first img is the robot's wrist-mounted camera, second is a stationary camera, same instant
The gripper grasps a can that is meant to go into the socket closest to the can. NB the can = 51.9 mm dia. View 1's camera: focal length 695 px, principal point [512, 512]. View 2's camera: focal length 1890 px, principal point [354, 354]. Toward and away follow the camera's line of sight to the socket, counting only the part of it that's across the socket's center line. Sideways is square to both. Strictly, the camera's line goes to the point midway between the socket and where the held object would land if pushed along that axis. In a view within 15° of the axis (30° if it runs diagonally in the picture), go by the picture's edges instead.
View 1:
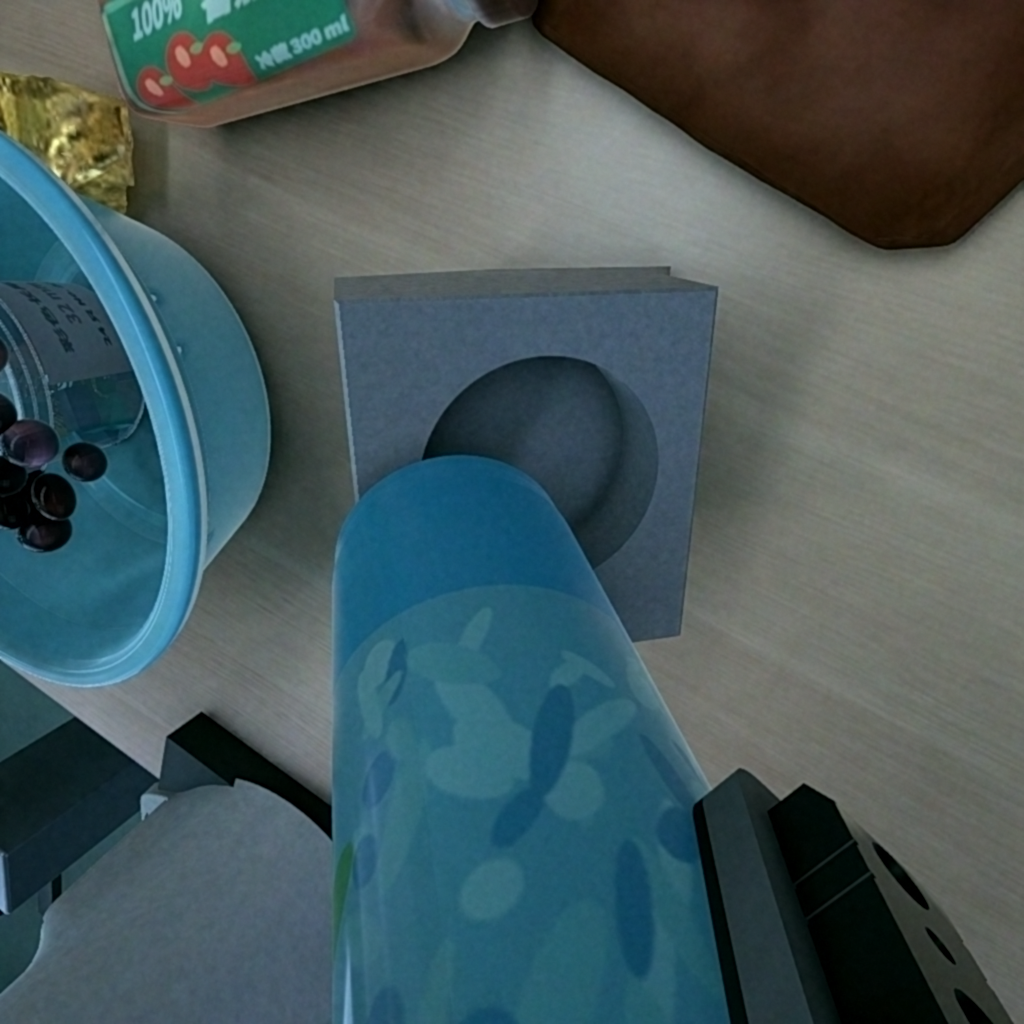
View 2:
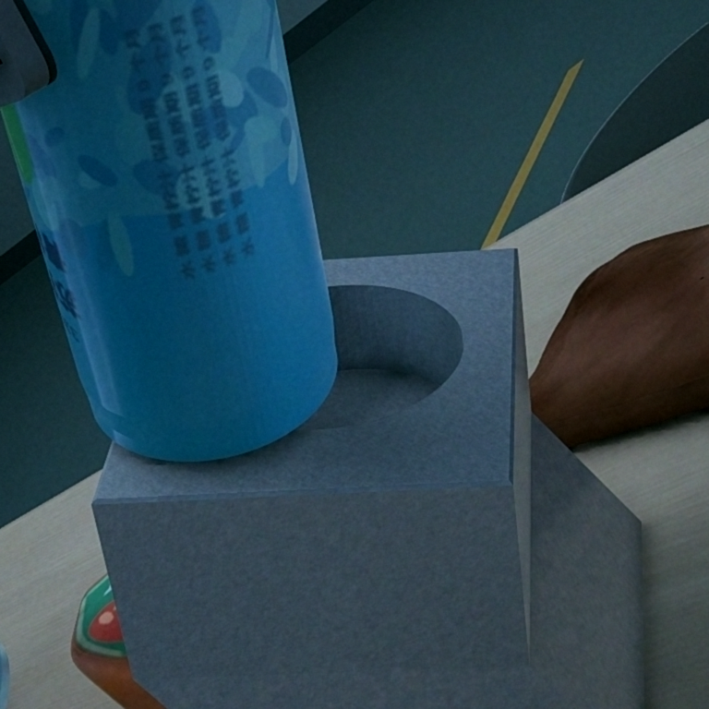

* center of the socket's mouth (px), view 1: [543, 479]
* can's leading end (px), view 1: [452, 557]
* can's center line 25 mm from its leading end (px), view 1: [471, 630]
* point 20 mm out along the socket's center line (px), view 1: [569, 515]
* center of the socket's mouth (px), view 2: [330, 353]
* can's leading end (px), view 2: [213, 377]
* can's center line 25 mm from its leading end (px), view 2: [190, 279]
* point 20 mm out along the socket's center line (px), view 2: [318, 270]
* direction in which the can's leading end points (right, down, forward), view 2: [0.13, 0.77, 0.63]
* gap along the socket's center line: 5.0 mm
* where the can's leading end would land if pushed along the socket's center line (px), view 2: [217, 397]
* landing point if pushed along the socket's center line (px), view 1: [449, 547]

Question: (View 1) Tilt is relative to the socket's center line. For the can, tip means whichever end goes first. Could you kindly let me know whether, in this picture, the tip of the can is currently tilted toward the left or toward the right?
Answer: The tip is tilted toward the right.

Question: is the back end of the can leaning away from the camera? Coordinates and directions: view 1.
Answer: yes

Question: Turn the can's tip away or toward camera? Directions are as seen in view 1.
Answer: away

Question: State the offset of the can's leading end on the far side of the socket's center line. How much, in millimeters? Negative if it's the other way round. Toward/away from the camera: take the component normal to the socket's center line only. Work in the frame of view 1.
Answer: 4.5

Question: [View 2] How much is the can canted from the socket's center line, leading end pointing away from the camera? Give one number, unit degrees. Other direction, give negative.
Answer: 7

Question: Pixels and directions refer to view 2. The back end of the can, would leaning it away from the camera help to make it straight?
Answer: Yes
